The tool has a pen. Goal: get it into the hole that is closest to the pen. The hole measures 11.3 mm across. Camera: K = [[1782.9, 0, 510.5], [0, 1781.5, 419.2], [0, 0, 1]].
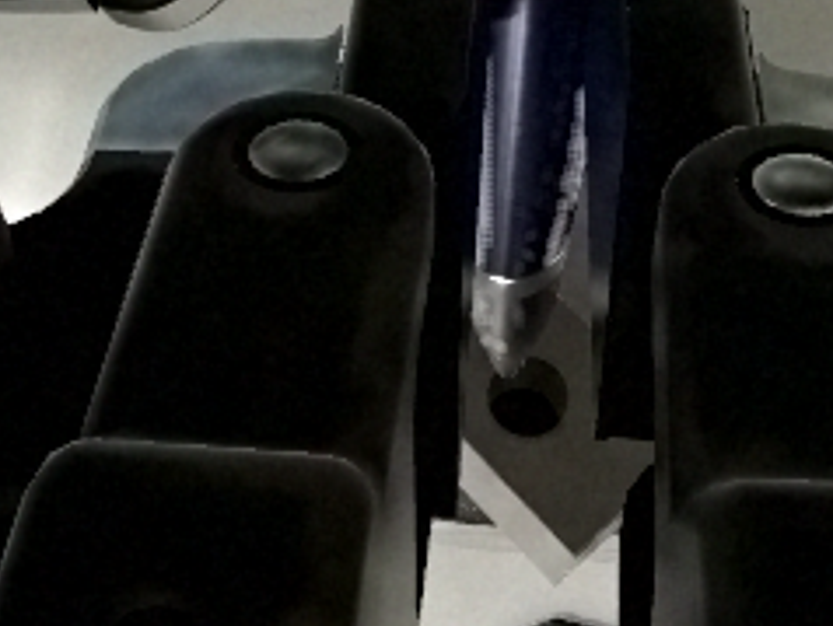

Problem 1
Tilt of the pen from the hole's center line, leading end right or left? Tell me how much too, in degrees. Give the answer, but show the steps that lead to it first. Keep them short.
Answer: Leading end at (505, 370)
50 mm back along its center line: (515, 241)
If it were straight, that would be at (520, 269)
The difference has a component of 5.0 px left
At about 9.66 px/mm, that's 5.0 / 9.66 = 0.5 mm
Its tail end leans asin(0.5 / 50) = 1° that way, so its leading end points right
Answer: right, 1°
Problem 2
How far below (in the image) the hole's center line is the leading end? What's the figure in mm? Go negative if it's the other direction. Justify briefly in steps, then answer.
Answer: Leading end at (505, 370), hole at (528, 396)
Gap along the axis ≈ 15.7 mm
Pushed straight in, it lands at (501, 394)
Its miss has a component of 2.3 px up in the image
Scale that way ≈ 7.03 px/mm
Offset = 2.3 / 7.03 = 0.3 mm
Answer: -0.3
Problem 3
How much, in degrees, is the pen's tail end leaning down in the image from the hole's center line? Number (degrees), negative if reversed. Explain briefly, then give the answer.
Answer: Leading end at (505, 370)
50 mm back along its center line: (515, 241)
If it were straight, that would be at (520, 269)
The difference has a component of 28.3 px up in the image
At about 9.34 px/mm, that's 28.3 / 9.34 = 3.0 mm
Its tail end leans asin(3.0 / 50) = 3° that way, so its leading end points down in the image
Answer: -3
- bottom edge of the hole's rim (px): (528, 436)
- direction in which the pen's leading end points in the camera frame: [-0.03, 0.24, 0.97]
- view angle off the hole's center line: 11°
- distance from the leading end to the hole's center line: 3.7 mm
